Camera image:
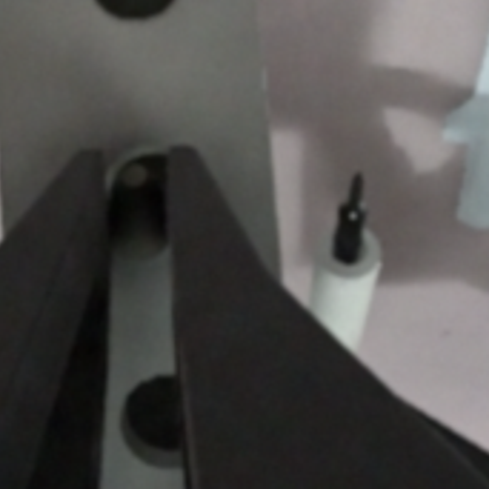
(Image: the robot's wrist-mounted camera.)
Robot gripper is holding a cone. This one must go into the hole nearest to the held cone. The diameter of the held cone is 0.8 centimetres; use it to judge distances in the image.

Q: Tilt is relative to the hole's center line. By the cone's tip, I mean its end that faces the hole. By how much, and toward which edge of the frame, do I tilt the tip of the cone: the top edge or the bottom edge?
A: 23° toward the top edge

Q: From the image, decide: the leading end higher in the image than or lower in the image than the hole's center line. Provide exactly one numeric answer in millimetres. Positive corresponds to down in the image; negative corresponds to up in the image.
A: 5
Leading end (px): (139, 233)
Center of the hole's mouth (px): (151, 195)
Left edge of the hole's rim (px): (100, 195)
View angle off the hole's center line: 4 degrees
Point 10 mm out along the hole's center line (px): (146, 192)
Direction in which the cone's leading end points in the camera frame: [0.01, 0.51, 0.86]
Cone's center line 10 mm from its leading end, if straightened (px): (134, 233)
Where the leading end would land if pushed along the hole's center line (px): (140, 233)
